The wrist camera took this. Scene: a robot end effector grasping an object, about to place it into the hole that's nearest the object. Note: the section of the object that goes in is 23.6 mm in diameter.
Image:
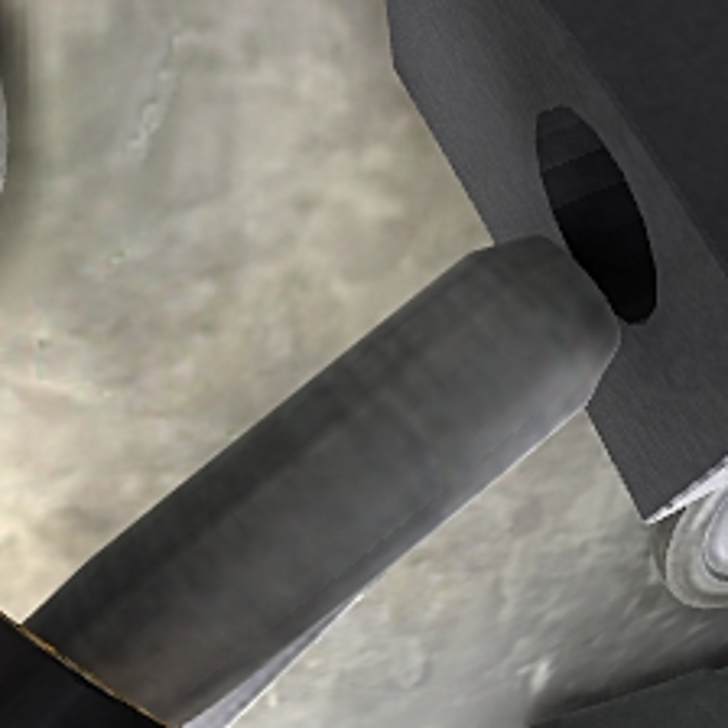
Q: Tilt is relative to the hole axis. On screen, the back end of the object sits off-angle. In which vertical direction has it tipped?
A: Down
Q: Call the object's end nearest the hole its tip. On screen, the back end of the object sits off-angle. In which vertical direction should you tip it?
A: Up
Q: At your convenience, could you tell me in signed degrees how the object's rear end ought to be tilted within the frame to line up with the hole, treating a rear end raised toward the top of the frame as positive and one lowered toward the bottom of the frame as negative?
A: +15°
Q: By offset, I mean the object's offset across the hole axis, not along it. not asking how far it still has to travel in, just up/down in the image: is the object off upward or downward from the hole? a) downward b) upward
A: a
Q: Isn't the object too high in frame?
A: No
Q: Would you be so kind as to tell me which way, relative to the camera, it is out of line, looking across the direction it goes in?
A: Away from the camera
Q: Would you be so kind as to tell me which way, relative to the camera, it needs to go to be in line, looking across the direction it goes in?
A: Toward the camera
